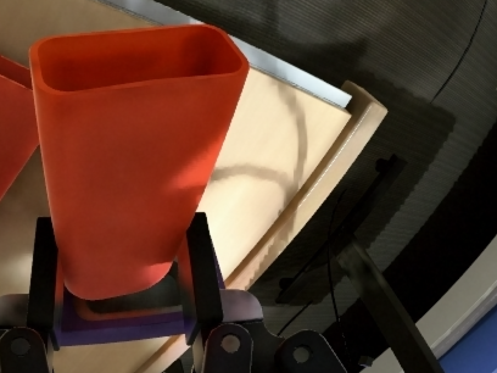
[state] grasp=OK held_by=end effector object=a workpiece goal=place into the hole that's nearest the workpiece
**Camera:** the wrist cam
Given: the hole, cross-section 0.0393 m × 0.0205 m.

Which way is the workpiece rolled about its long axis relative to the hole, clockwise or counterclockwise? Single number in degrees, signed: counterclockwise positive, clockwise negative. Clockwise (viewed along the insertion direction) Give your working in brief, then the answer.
Across its leading end, its midline runs from (87, 284) to (136, 275)
Matched to the hole, that would run from (86, 282) to (137, 277)
So it's rolled about 6° counterclockwise
So: 6
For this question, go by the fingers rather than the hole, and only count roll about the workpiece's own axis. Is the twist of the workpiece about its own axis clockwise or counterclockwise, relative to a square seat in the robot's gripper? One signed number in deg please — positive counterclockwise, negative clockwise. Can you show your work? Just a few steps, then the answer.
Across its leading end, its midline runs from (87, 284) to (136, 275)
Square in the fingers, that would run from (86, 279) to (137, 280)
So it's rolled about 13° counterclockwise
So: 13
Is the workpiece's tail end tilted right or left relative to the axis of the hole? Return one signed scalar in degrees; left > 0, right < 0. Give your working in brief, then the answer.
Leading end at (112, 279)
50 mm back along its center line: (122, 205)
If it were straight, that would be at (124, 207)
The difference has a component of 2.6 px left
At about 3.47 px/mm, that's 2.6 / 3.47 = 0.7 mm
Its tail end leans asin(0.7 / 50) = 1° that way, so its leading end points right
So: 1
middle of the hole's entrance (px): (135, 286)
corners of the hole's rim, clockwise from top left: (82, 267), (179, 258), (190, 304), (87, 315)
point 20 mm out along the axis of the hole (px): (142, 263)
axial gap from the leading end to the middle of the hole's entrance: 2.9 mm
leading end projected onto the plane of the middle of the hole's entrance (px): (111, 283)
